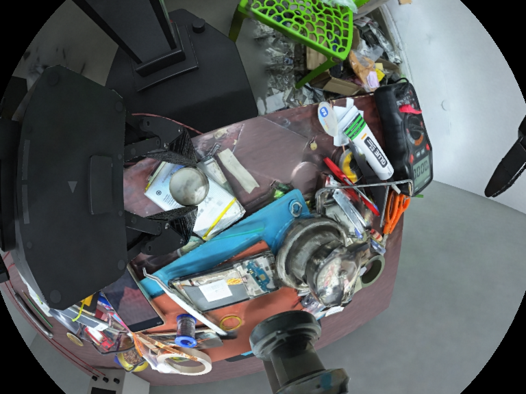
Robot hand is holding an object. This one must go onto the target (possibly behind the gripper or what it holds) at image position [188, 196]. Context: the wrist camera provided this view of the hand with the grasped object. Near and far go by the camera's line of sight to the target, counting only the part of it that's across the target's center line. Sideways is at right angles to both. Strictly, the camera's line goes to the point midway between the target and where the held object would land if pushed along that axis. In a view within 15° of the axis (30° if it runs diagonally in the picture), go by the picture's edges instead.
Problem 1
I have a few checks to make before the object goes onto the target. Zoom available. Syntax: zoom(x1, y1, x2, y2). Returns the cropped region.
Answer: zoom(160, 30, 360, 230)
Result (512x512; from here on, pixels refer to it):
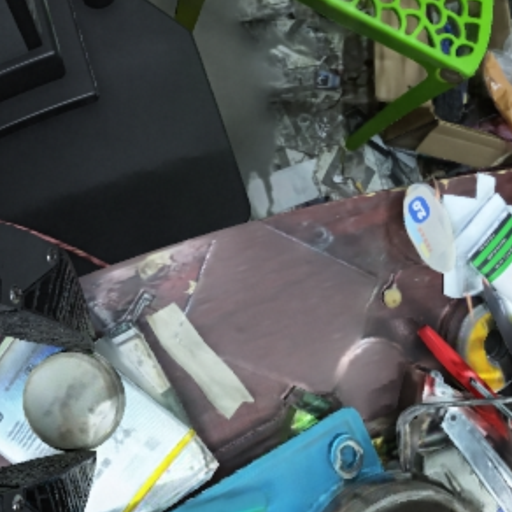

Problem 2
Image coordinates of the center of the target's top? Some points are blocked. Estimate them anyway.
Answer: (72, 426)

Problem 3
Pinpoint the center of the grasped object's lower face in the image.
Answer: (76, 400)

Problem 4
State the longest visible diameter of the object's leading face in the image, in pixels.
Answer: 100 px

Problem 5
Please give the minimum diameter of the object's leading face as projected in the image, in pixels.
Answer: 96 px

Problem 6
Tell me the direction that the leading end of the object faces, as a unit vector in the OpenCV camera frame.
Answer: [-0.25, -0.05, 0.97]

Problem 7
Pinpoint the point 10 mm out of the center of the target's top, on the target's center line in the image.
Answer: (69, 432)

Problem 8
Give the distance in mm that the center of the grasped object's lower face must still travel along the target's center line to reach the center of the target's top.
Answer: Hard to tell at this size: about 0 to 24 mm. A closer look would settle it.

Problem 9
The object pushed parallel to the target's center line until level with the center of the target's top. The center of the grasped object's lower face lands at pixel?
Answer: (80, 393)

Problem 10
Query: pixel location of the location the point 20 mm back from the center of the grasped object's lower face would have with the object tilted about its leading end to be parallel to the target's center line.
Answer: (70, 412)

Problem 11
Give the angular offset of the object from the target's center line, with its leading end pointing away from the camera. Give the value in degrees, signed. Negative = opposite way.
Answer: 12

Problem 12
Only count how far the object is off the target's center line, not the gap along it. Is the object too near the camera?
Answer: Yes
